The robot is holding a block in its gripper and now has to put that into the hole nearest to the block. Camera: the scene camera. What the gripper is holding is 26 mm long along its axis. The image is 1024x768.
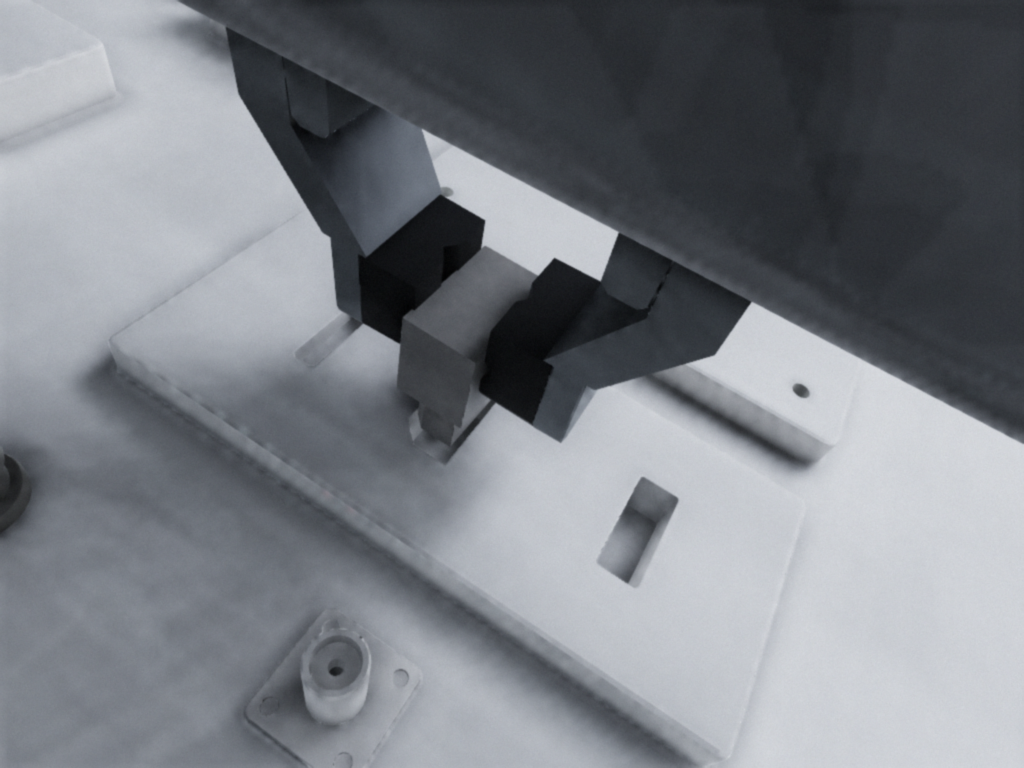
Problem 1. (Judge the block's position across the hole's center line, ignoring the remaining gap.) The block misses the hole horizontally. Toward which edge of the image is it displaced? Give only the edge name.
right

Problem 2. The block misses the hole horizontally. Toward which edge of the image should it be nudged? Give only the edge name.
left

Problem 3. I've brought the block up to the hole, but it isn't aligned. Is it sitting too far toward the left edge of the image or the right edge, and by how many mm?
The right edge, 1 mm

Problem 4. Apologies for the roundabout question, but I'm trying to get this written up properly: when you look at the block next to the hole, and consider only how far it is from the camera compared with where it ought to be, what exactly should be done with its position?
Move it closer to the camera

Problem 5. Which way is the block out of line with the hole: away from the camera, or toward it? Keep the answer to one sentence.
It is out of line away from the camera.
